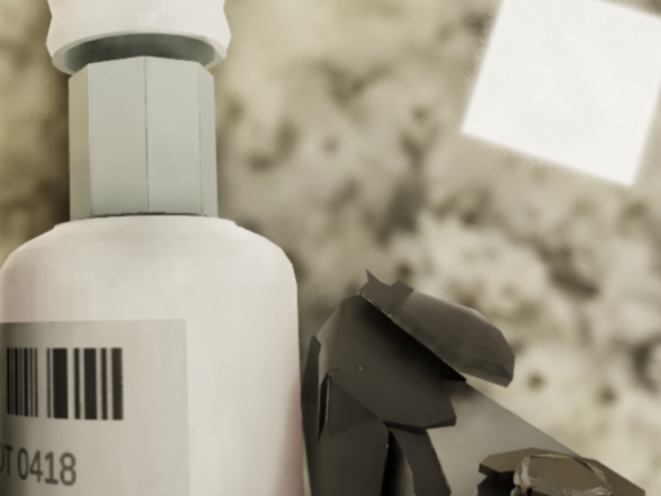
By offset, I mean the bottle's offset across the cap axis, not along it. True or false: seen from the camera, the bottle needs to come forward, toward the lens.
False

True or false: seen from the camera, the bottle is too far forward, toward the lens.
True

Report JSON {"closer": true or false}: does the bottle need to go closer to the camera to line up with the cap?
{"closer": false}
